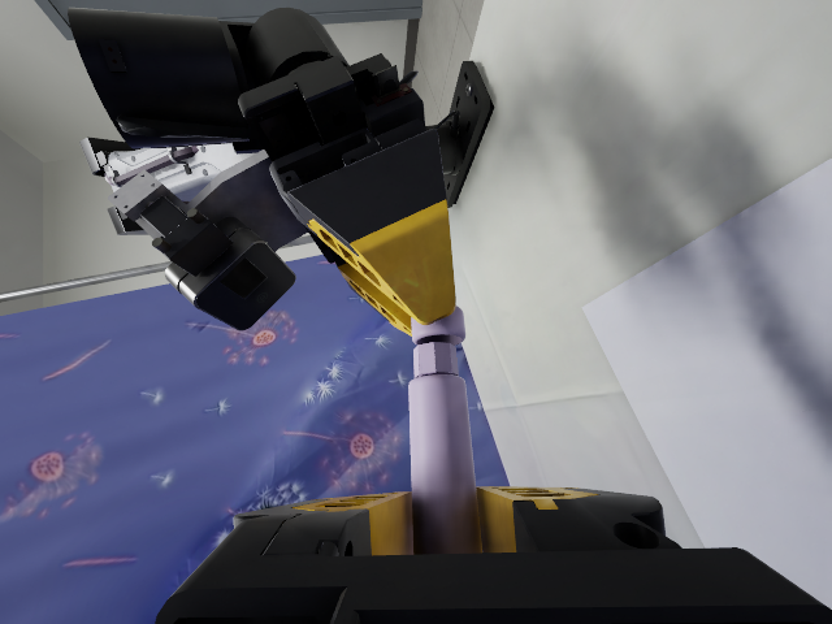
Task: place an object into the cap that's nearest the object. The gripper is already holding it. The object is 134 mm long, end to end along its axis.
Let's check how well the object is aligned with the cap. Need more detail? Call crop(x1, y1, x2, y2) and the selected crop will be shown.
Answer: crop(310, 280, 520, 490)
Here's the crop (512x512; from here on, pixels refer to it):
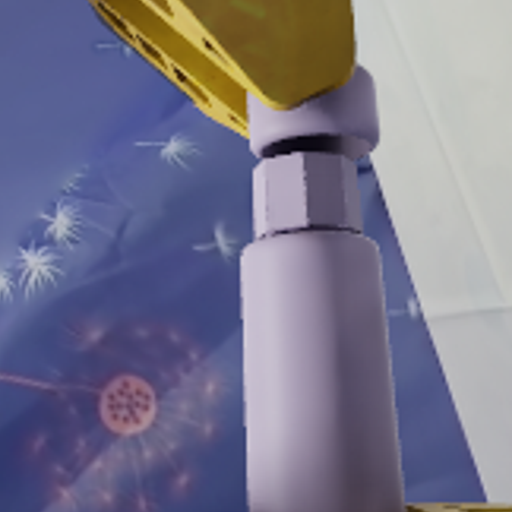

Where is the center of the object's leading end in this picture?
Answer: [304, 168]

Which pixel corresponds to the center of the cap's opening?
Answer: [315, 151]

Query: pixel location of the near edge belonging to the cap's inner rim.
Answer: [315, 133]

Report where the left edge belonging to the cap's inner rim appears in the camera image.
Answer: [260, 154]

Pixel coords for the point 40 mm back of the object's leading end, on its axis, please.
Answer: [321, 437]

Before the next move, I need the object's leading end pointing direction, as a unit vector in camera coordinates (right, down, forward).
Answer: [-0.04, -0.92, 0.40]

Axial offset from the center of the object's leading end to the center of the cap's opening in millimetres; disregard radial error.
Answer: 2.8 mm

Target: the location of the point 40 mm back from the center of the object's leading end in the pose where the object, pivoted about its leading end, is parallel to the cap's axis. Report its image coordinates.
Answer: [323, 437]

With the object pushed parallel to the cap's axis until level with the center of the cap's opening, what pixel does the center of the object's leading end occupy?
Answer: [303, 151]

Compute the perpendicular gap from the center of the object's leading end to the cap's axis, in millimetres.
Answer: 2.1 mm
